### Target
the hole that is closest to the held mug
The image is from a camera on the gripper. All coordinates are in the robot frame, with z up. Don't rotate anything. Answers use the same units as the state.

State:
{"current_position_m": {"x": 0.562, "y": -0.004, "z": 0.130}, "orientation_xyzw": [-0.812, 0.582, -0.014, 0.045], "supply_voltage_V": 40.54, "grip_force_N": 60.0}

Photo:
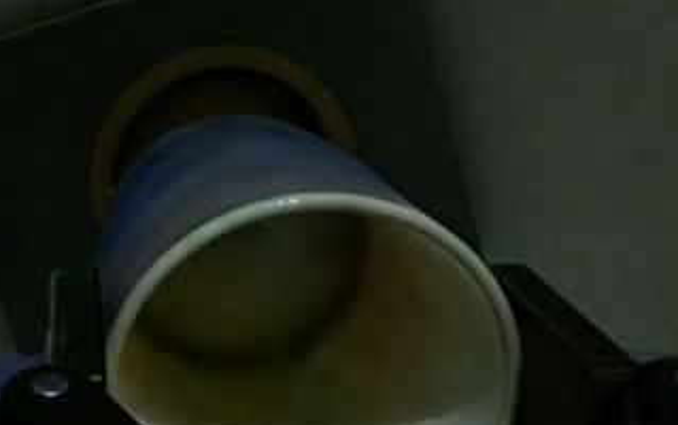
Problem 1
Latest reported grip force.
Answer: 60.0 N
